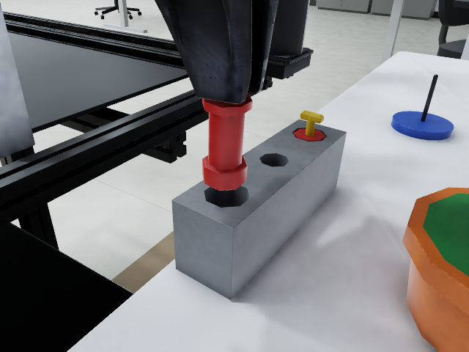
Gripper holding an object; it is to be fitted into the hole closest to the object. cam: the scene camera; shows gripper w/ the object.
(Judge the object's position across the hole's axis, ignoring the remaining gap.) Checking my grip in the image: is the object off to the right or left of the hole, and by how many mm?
Left, 1.5 mm
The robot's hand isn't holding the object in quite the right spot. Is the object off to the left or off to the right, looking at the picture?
It's off to the left.
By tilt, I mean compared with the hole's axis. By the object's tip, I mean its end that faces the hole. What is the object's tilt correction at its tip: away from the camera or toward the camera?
The tip needs 5° toward the camera.
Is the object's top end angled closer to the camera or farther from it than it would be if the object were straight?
It's angled closer to the camera.
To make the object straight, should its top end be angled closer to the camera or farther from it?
It should be angled farther from the camera.
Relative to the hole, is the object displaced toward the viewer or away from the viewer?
Toward the viewer
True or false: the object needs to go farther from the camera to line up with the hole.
True
